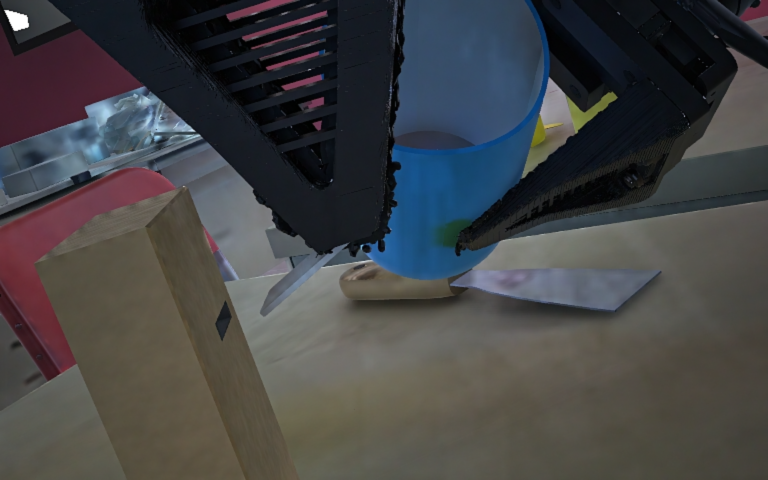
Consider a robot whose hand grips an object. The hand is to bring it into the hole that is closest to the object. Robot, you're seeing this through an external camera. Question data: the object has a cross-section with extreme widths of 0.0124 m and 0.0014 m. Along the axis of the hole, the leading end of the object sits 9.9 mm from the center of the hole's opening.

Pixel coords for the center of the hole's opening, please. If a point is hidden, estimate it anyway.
(223, 320)
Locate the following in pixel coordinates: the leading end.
(266, 303)
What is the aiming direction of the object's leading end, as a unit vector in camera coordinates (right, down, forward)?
[-0.72, 0.62, 0.31]
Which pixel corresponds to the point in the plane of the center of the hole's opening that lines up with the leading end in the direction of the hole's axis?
(224, 317)
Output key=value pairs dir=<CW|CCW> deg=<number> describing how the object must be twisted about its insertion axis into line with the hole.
dir=CW deg=5
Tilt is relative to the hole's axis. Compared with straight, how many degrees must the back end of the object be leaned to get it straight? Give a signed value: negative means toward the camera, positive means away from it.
+18°
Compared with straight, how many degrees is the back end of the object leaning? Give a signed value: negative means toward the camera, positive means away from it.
-18°
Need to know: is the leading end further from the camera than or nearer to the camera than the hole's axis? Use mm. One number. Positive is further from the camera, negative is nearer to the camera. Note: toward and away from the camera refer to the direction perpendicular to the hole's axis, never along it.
1.4
